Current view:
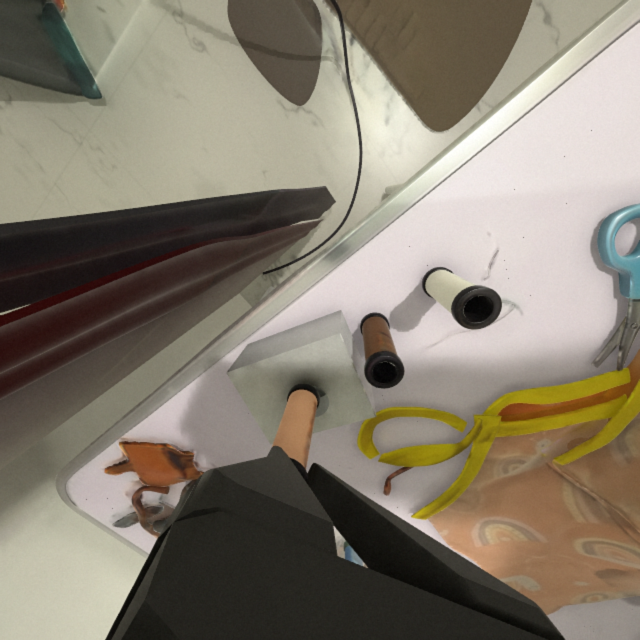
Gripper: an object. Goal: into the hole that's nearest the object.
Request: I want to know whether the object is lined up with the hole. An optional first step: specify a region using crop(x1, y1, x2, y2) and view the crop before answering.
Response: crop(230, 360, 380, 510)
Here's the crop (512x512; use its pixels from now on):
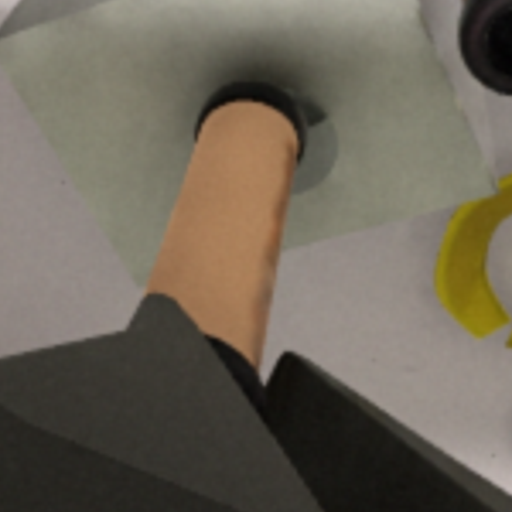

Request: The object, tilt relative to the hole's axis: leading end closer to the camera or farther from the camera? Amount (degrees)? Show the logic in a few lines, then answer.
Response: Leading end at (253, 124)
30 mm back along its center line: (223, 260)
If it were straight, that would be at (222, 262)
The difference has a component of 1.9 px closer to the camera
At about 5.46 px/mm, that's 1.9 / 5.46 = 0.3 mm
Its tail end leans asin(0.3 / 30) = 1° that way, so its leading end points farther from the camera
Answer: Farther, 1 deg

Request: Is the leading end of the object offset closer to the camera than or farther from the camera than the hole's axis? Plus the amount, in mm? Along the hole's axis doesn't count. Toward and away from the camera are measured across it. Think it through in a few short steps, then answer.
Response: Leading end at (253, 124), hole at (271, 143)
Gap along the axis ≈ 0.4 mm
Pushed straight in, it lands at (253, 123)
Its miss has a component of 15.5 px closer to the camera
Scale that way ≈ 4.76 px/mm
Offset = 15.5 / 4.76 = 3.3 mm
Answer: Closer, 3.3 mm

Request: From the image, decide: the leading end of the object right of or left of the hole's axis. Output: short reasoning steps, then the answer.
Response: Leading end at (253, 124), hole at (271, 143)
Gap along the axis ≈ 0.4 mm
Pushed straight in, it lands at (253, 123)
Its miss has a component of 21.7 px left
Scale that way ≈ 5.86 px/mm
Offset = 21.7 / 5.86 = 3.7 mm
Answer: Left

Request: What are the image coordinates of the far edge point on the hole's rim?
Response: (260, 195)

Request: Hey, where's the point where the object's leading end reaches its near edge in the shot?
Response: (262, 79)

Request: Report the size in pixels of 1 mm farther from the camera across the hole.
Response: 4.7

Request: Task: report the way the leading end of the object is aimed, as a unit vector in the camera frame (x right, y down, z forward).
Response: [0.08, -0.36, 0.93]

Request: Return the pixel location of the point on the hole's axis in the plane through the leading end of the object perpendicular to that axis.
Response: (271, 144)
